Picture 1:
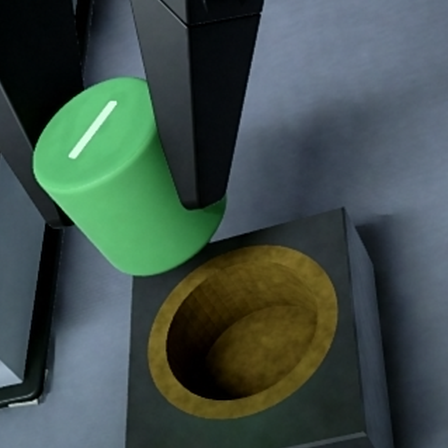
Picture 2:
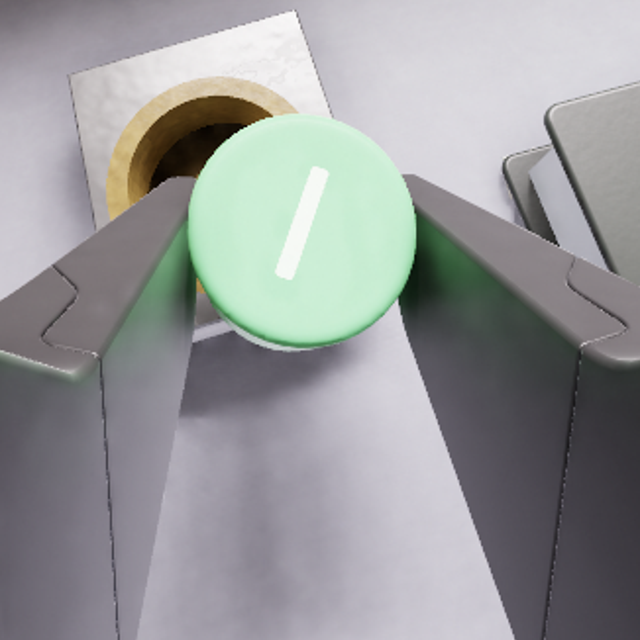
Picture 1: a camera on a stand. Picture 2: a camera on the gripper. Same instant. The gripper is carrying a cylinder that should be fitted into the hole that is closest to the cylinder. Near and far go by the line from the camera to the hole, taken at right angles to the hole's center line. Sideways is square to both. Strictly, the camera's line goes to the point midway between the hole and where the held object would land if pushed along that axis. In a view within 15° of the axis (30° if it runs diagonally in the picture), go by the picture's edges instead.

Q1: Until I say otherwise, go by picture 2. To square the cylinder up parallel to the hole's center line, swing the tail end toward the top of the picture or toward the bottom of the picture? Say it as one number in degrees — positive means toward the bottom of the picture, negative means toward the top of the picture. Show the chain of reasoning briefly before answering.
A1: Leading end at [289, 252]
20 mm back along its center line: [297, 232]
If it were straight, that would be at [283, 229]
The difference has a component of 3.5 px toward the bottom of the picture
At about 7.68 px/mm, that's 3.5 / 7.68 = 0.5 mm
Its tail end leans asin(0.5 / 20) = 1° that way, so its leading end points toward the top of the picture
=> -1
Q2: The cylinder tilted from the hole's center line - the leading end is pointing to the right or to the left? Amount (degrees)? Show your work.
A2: Leading end at [289, 252]
20 mm back along its center line: [297, 232]
If it were straight, that would be at [283, 229]
The difference has a component of 14.6 px to the right
At about 7.54 px/mm, that's 14.6 / 7.54 = 1.9 mm
Its tail end leans asin(1.9 / 20) = 5° that way, so its leading end points to the left
=> left, 5°
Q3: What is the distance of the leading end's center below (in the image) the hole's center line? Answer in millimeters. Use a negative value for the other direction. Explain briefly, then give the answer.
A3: Leading end at [289, 252], hole at [213, 177]
Gap along the axis ≈ 15.1 mm
Pushed straight in, it lands at [292, 266]
Its miss has a component of 89.8 px toward the bottom of the picture
Scale that way ≈ 5.59 px/mm
Offset = 89.8 / 5.59 = 16.1 mm
=> +16.1
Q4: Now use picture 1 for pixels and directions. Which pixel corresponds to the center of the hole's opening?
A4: [240, 328]
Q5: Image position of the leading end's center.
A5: [167, 221]
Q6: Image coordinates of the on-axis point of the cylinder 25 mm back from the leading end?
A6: [102, 141]
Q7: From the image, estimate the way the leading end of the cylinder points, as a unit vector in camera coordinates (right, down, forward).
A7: [0.46, 0.57, 0.68]
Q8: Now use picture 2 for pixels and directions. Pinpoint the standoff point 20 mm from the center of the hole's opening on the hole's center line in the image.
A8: [197, 147]
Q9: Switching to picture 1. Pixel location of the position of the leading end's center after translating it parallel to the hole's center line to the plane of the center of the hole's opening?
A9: [196, 263]
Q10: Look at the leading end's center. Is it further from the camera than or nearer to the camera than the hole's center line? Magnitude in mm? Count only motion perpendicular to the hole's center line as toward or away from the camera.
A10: further, 21.5 mm
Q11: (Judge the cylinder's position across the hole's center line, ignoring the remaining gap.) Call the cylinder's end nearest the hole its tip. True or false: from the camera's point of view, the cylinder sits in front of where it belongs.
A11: False
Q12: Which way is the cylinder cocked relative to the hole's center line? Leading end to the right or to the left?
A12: right
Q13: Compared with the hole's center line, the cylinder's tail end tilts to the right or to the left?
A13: left
